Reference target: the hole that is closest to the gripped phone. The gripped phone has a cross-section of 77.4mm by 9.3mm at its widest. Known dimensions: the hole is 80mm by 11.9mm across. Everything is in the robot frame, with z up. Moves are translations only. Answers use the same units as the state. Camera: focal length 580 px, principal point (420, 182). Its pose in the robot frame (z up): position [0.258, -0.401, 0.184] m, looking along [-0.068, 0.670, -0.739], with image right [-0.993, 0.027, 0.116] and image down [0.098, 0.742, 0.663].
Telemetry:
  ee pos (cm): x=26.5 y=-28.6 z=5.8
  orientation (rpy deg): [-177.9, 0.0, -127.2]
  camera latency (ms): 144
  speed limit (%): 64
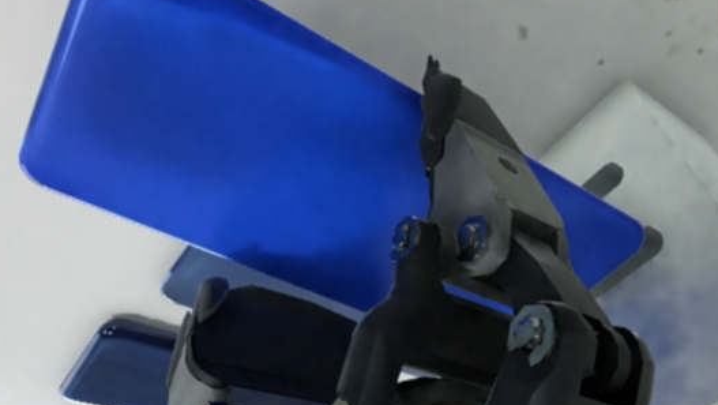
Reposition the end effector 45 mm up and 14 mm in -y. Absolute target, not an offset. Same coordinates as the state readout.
x=26.5 y=-30.0 z=10.3

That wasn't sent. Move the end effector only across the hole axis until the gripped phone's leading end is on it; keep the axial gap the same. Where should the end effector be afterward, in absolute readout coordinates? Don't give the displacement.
x=26.6 y=-28.4 z=5.5
